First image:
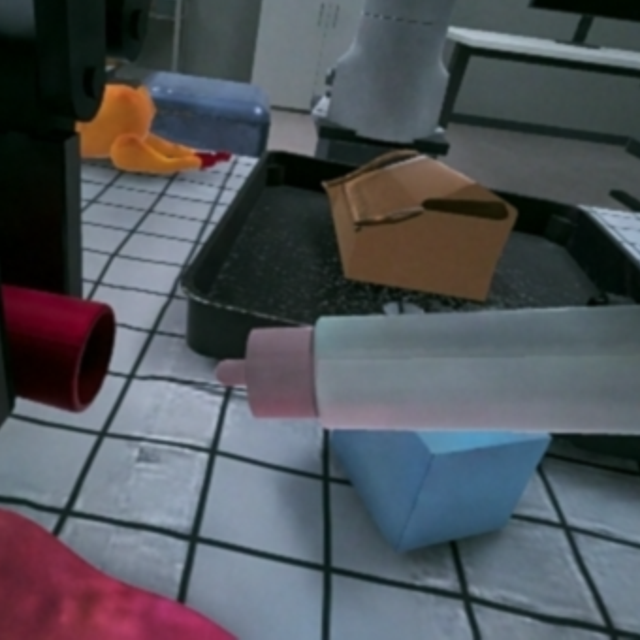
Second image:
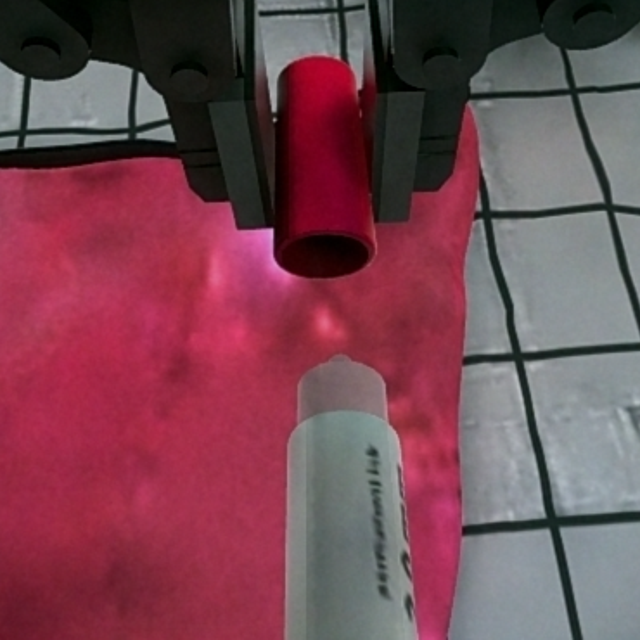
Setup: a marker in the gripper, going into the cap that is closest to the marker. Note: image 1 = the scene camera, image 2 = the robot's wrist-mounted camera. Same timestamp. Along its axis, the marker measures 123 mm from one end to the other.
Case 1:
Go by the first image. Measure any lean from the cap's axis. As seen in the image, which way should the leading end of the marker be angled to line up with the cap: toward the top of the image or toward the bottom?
top
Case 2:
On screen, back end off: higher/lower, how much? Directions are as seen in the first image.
Higher, 12°
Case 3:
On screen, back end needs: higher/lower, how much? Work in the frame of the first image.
Lower, 12°
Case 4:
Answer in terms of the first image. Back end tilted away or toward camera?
toward
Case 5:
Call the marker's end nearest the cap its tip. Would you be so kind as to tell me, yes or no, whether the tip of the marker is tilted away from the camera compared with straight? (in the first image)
Yes
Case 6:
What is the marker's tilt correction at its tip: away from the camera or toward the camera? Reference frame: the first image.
The tip needs 13° toward the camera.
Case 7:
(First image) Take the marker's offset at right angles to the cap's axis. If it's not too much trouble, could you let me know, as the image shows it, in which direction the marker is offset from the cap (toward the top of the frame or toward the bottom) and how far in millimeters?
Toward the top of the frame, 2 mm
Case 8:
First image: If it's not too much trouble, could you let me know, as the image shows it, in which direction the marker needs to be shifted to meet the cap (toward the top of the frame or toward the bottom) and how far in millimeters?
Toward the bottom of the frame, 2 mm
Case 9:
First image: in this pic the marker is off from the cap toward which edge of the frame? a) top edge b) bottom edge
a
